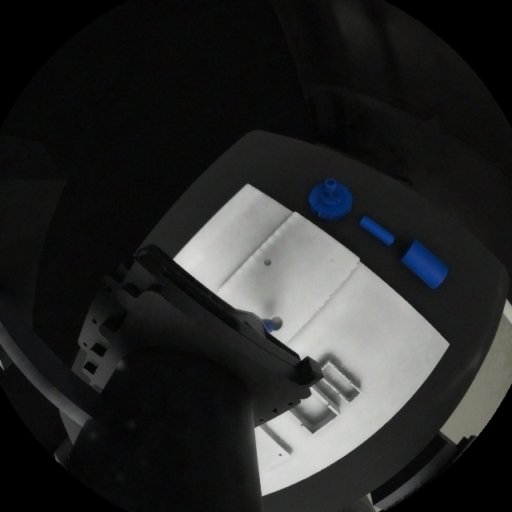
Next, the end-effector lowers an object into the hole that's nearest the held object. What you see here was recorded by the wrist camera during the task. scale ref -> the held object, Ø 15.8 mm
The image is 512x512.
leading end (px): [266, 326]
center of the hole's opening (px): [274, 323]
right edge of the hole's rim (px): [282, 322]
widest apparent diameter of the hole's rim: 15 px
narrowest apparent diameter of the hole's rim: 15 px
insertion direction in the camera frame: [0.32, 0.36, 0.88]
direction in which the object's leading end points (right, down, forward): [0.44, 0.26, 0.86]
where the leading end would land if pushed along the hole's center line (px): [271, 326]
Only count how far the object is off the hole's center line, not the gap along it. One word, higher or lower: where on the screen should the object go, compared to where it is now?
higher
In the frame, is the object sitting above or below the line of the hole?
Below
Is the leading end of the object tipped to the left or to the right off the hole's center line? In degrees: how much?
Can't tell exactly from this view: probably between 54° left and 17° right. I'd look again from closer, or from another side.
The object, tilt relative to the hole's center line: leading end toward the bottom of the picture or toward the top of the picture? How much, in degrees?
Hard to tell from this view: probably between 44° up and 26° down. A closer look or another angle would help.
